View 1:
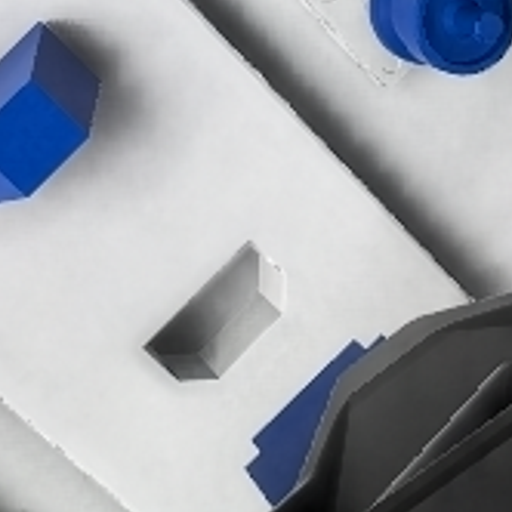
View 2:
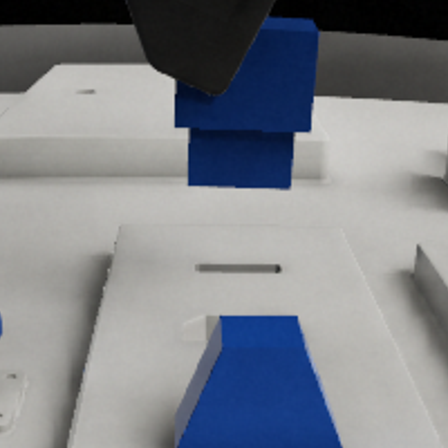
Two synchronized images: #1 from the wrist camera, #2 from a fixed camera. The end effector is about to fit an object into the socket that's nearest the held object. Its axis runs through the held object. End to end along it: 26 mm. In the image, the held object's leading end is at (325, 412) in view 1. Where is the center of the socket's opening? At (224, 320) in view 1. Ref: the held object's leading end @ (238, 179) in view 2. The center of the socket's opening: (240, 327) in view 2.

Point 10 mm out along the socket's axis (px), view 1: (246, 342)
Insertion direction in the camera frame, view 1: [-0.37, -0.27, 0.89]
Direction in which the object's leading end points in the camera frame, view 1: [-0.32, -0.23, 0.92]
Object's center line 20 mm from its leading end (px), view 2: (245, 60)
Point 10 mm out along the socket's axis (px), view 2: (242, 270)
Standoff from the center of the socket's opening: 0.023 m
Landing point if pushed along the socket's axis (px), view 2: (234, 308)
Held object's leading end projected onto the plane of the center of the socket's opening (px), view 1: (268, 355)
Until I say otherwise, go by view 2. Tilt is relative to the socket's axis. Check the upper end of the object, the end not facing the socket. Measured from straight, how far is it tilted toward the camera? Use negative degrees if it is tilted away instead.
4°
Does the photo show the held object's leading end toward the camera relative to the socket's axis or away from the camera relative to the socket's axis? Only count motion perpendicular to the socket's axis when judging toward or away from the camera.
Away
